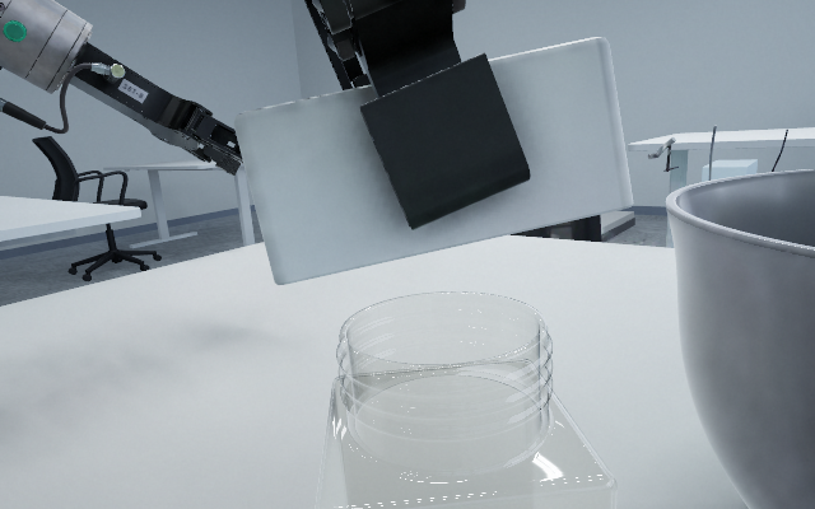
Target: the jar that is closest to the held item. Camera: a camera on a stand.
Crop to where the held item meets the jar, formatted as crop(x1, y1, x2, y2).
crop(220, 10, 700, 490)
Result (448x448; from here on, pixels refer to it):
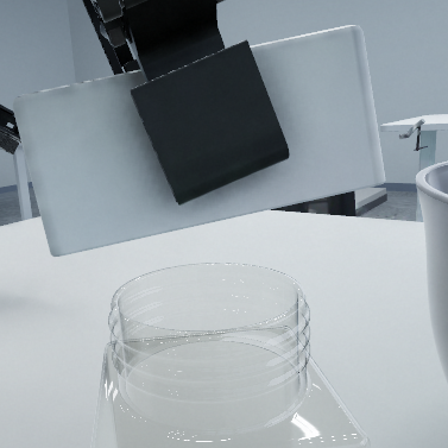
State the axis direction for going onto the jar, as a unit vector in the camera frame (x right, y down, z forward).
[0.07, 0.97, 0.23]
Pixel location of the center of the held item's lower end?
(201, 204)
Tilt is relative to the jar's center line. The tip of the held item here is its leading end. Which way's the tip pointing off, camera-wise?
Toward the camera.
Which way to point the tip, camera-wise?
Away from the camera.
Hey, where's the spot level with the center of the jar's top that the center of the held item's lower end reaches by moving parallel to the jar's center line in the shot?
(206, 298)
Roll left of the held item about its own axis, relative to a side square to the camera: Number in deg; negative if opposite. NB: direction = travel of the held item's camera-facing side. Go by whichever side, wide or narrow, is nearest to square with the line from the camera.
-5
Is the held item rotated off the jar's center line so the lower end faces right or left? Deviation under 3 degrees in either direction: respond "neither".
Right
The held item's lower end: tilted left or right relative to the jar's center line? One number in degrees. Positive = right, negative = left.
+9
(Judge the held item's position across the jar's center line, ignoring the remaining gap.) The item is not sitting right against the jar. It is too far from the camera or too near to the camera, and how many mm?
Too near to the camera, by 4.4 mm.
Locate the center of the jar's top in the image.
(206, 291)
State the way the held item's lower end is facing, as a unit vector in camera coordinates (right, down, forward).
[0.21, 0.97, 0.15]
